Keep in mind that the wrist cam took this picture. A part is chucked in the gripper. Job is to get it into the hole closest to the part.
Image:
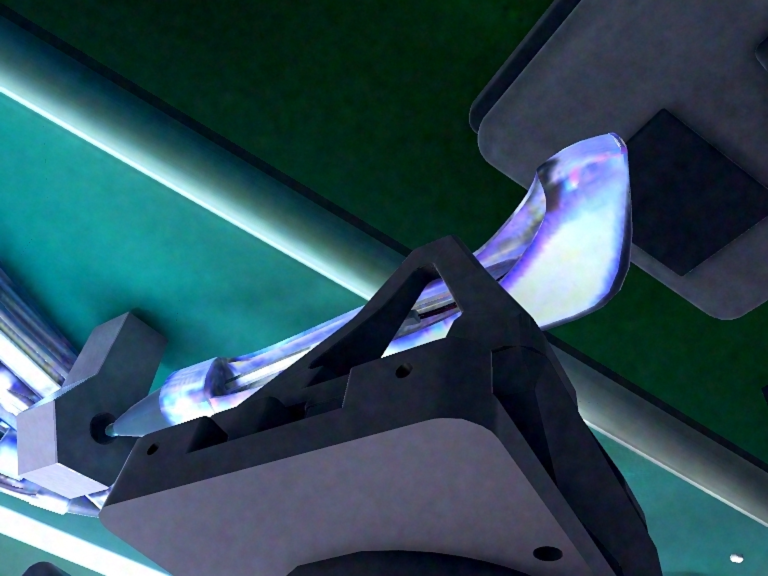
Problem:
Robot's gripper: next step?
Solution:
Tilt the part's back end 2° toward the bottom of the picture and 8° to the near side, pivoting on its leading end. Move the part 1.5 mm toward the top of the picture. Then guide it straight in.
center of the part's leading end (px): [108, 431]
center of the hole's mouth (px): [104, 428]
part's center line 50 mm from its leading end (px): [221, 387]
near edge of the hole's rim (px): [90, 433]
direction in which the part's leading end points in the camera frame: [-0.87, 0.36, 0.33]
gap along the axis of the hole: 1.0 mm
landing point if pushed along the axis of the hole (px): [106, 432]
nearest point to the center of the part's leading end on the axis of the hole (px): [106, 427]
